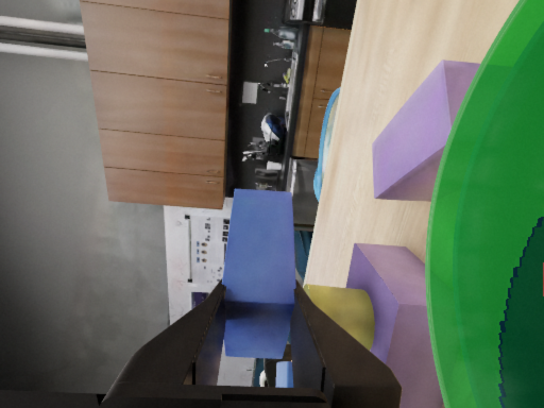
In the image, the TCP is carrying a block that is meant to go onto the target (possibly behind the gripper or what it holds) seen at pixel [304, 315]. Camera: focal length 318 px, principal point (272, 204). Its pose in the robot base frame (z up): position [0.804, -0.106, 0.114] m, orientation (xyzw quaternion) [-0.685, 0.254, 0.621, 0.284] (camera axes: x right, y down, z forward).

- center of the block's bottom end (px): (287, 275)
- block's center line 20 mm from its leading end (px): (255, 274)
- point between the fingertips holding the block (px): (261, 288)
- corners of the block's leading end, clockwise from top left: (292, 190), (297, 304), (282, 360), (281, 258)
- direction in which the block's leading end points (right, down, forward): [1.00, 0.06, 0.04]
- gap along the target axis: 12.5 mm
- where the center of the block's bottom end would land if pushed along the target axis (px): (306, 276)
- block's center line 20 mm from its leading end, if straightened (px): (255, 273)
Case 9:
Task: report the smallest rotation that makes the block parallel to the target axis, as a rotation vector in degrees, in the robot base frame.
[0, 2, 0]
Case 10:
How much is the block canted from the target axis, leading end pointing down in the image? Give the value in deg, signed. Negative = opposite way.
-1
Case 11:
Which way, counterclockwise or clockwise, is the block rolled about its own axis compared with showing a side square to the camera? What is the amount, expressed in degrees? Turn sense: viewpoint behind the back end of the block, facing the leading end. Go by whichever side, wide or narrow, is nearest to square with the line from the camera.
32° counterclockwise
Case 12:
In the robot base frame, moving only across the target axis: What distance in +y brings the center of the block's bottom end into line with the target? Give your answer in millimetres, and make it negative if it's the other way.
-18.4
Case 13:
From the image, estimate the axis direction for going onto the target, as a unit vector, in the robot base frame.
[0.00, 0.00, -1.00]
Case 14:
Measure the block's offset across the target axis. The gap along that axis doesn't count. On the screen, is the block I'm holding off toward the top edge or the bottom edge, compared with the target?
top
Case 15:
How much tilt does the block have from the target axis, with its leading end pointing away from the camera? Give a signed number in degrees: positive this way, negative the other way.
-2
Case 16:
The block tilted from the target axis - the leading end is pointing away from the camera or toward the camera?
toward
